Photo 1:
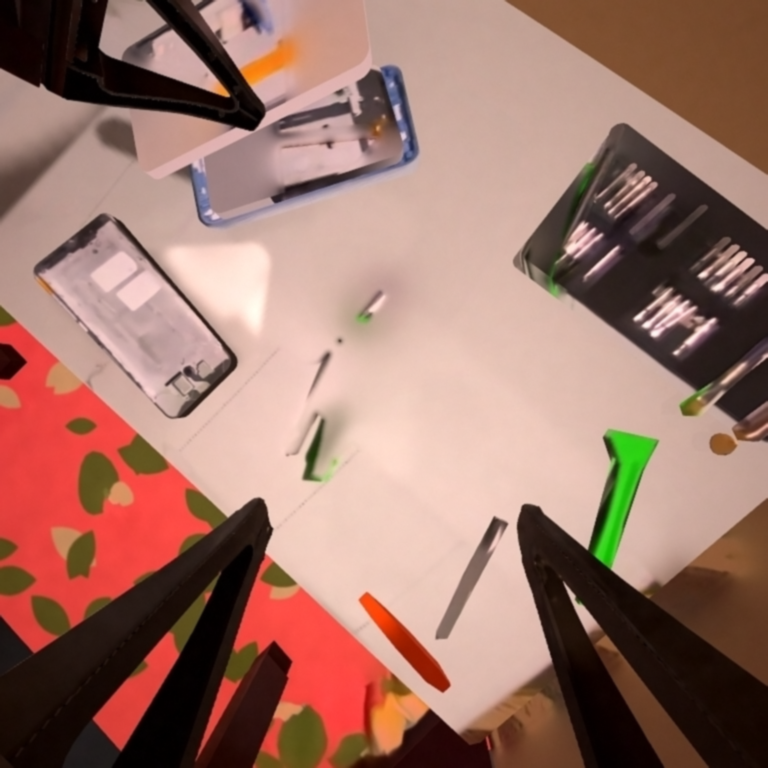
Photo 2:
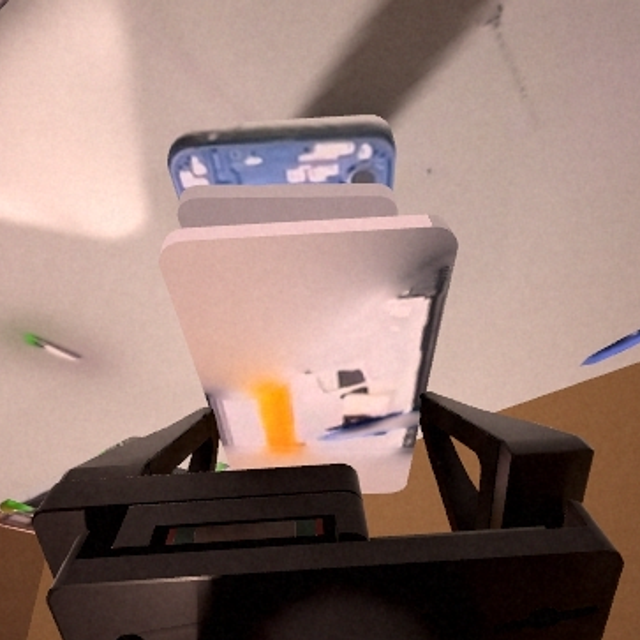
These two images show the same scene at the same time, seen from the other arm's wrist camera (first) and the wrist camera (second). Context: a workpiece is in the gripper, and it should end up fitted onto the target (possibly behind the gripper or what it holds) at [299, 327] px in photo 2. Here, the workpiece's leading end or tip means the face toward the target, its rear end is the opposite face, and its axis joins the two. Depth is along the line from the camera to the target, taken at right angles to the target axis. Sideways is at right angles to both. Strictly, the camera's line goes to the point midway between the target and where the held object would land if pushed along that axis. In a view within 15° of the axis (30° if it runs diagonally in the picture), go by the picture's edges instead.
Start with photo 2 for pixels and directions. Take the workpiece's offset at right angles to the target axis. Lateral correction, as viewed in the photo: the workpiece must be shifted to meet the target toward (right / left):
Left

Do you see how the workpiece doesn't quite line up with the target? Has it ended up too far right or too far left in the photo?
It's ended up too far right.

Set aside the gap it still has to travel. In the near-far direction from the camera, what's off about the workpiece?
It's too near the camera.

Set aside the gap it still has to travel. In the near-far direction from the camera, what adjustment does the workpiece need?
Move it farther from the camera.

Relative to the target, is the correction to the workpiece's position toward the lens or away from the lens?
Away from the lens

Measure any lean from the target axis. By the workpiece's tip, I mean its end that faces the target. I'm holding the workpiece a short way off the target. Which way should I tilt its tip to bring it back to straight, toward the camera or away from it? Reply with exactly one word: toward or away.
toward

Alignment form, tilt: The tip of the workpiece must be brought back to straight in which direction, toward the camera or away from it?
The tip must be brought back 8° toward the camera.
